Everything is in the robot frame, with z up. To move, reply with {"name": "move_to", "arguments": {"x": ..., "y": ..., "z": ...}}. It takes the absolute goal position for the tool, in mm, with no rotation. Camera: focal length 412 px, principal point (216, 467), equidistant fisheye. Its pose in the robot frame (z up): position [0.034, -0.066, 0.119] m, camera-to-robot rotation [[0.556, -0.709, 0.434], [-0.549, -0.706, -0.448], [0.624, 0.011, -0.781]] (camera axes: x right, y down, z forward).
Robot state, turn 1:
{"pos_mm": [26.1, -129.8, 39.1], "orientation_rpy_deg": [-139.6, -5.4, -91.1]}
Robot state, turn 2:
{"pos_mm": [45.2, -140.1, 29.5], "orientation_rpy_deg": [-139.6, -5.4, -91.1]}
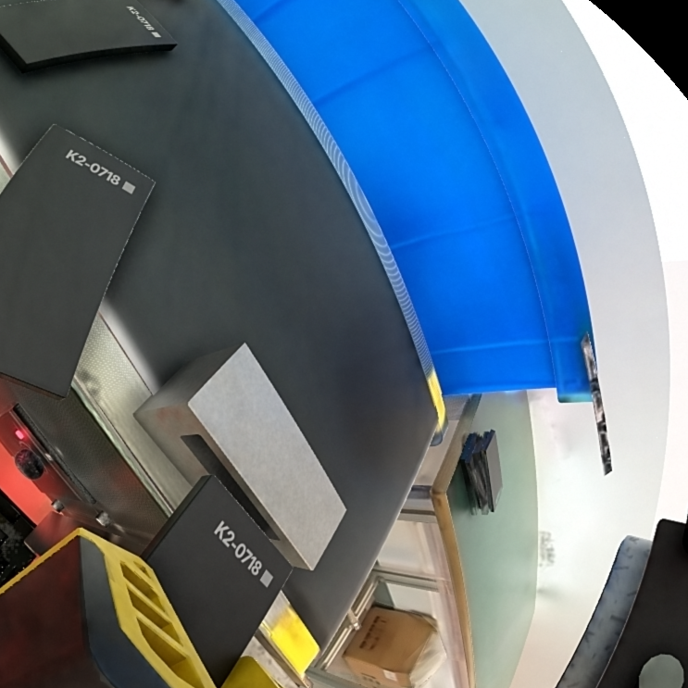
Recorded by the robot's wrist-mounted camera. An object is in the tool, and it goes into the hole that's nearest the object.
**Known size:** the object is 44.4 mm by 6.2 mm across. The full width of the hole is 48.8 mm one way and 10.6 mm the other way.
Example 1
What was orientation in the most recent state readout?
[-139.6, -5.4, -91.1]

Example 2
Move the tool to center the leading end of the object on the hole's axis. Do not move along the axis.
{"name": "move_to", "arguments": {"x": 45.2, "y": -131.6, "z": 23.3}}

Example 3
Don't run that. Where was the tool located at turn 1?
[26.1, -129.8, 39.1]

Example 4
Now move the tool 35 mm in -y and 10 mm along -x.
{"name": "move_to", "arguments": {"x": 35.2, "y": -175.1, "z": 29.5}}
